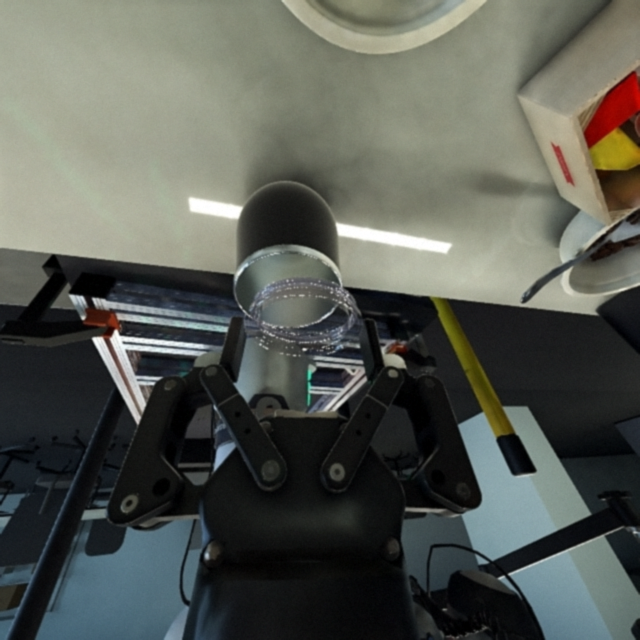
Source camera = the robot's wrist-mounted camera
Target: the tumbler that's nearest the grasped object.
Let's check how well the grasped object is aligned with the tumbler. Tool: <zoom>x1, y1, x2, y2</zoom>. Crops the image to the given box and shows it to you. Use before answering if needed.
<zoom>160, 180, 430, 450</zoom>
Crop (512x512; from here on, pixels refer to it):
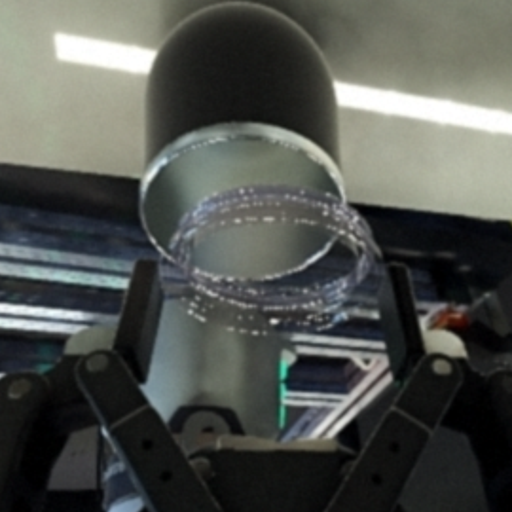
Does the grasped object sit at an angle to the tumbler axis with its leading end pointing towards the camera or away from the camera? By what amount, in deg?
5.1° towards
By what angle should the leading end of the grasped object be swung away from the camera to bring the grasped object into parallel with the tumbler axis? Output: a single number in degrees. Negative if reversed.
+5.1
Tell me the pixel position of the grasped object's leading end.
(274, 246)
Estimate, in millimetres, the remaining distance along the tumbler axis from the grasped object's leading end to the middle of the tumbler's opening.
13.6 mm
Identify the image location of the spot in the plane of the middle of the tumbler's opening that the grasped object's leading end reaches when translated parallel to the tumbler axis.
(272, 220)
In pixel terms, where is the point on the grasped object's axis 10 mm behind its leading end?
(273, 269)
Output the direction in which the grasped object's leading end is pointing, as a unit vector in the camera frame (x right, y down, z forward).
[-0.01, -0.83, 0.56]
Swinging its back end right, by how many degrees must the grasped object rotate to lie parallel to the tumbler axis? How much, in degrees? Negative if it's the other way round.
+4.1
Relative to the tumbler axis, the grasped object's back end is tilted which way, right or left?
Left
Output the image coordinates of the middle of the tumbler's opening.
(245, 220)
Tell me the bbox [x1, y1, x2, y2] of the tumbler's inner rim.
[143, 140, 341, 279]
